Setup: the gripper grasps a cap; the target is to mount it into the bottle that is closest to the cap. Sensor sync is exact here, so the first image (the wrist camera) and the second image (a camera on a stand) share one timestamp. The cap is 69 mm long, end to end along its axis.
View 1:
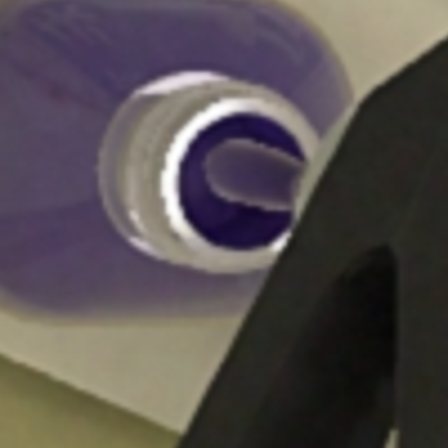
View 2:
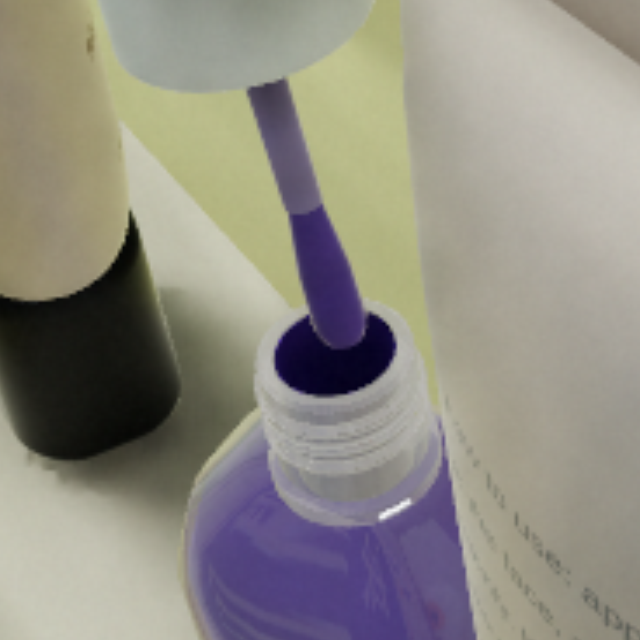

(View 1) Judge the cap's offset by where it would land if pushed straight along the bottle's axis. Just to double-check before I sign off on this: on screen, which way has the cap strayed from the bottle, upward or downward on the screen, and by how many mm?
Upward, 0.7 mm
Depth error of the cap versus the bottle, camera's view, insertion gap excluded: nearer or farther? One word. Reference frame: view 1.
nearer
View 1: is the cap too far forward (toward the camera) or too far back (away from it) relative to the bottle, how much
too far forward, 2.8 mm
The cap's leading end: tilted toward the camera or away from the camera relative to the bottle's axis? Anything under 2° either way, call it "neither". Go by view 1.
toward
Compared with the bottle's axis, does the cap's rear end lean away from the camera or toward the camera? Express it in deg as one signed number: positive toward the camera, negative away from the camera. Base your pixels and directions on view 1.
-9
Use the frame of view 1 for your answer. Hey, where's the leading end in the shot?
(225, 166)
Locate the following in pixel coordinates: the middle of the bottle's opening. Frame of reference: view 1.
(244, 181)
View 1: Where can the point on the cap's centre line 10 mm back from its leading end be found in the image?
(292, 185)
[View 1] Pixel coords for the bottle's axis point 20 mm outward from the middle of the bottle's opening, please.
(338, 207)
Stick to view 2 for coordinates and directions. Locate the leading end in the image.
(345, 336)
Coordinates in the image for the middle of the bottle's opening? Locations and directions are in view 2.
(334, 350)
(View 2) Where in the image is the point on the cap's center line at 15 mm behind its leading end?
(294, 174)
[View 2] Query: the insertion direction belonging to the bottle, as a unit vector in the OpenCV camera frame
[0.03, 0.72, 0.70]
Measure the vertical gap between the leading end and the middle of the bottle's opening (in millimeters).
4.0
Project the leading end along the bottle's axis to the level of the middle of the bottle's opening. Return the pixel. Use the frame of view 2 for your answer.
(352, 372)
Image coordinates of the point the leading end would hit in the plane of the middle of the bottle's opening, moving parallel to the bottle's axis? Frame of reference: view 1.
(208, 161)
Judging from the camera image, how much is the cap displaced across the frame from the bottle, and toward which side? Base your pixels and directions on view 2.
1.0 mm toward the right
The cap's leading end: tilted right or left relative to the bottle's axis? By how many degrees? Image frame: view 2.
4° right
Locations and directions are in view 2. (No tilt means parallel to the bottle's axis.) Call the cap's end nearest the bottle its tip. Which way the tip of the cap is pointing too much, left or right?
It points too much to the right.
